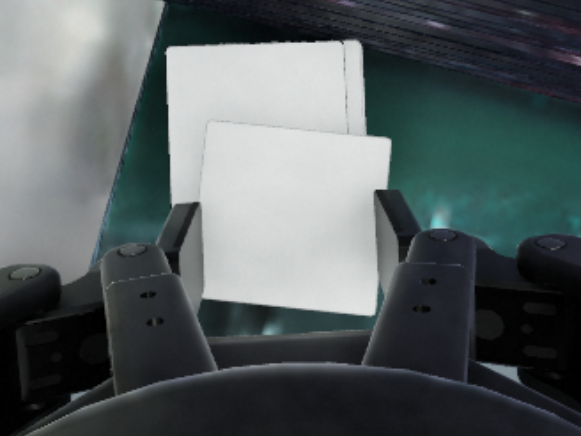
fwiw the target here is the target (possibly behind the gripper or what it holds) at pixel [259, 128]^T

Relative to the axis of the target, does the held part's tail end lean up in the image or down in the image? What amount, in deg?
Can't tell exactly from this view: somewhere between 7° up and 23° down. I'd look again from closer, or from another side.
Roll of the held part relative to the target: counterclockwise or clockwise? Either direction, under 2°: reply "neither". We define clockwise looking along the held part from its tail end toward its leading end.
Clockwise
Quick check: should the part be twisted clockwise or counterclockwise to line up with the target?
counterclockwise
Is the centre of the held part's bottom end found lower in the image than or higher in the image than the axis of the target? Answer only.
Lower
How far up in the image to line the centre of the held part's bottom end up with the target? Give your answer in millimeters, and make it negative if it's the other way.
23
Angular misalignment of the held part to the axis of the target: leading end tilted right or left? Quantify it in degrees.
Hard to tell from this view: somewhere between 2° left and 28° right. A closer look or another angle would help.
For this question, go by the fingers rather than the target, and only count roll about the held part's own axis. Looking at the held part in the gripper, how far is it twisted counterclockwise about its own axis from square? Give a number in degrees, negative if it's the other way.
-9
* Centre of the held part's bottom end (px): (290, 216)
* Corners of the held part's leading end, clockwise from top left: (207, 119), (390, 137), (374, 314), (188, 295)
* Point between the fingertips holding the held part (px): (288, 229)
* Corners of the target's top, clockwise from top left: (163, 44), (344, 39), (353, 209), (169, 221)
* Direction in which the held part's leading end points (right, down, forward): [0.00, 0.05, 1.00]
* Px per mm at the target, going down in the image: 3.8
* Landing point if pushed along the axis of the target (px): (288, 213)
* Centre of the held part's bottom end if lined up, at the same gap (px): (260, 128)
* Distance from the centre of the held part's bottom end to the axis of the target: 24 mm
